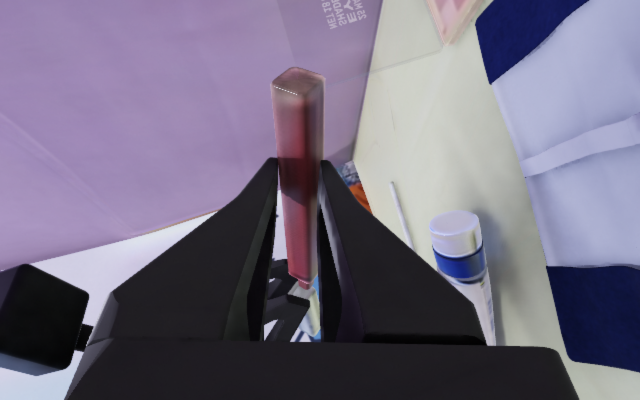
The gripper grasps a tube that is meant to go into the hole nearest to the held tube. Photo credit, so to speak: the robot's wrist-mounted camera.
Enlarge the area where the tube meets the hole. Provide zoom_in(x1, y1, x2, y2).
zoom_in(240, 230, 350, 340)
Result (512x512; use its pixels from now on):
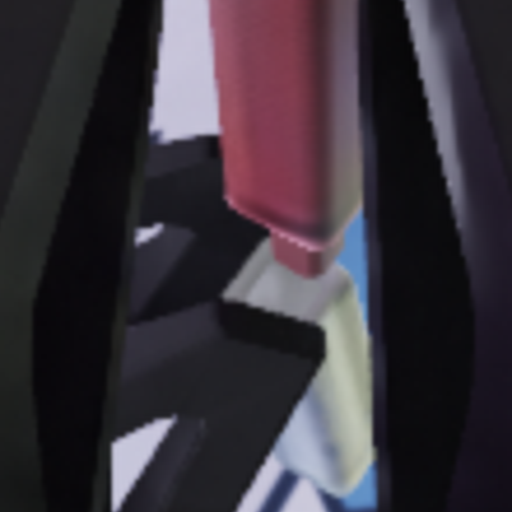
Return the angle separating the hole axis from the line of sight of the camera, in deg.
28°
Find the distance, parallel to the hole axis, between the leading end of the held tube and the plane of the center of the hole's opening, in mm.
17.3 mm
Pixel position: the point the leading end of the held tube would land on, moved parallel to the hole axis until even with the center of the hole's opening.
(331, 322)
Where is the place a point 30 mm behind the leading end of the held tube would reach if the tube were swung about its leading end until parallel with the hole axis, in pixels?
(258, 85)
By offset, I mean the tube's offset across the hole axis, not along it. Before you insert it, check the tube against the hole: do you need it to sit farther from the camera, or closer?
Farther
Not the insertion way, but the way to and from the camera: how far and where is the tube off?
5.1 mm too close to the camera
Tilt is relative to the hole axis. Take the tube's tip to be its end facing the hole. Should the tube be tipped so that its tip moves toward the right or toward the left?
Its tip should move toward the right.
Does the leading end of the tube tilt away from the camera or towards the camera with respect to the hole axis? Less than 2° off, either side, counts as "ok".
ok
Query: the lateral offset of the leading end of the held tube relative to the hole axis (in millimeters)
6.4 mm
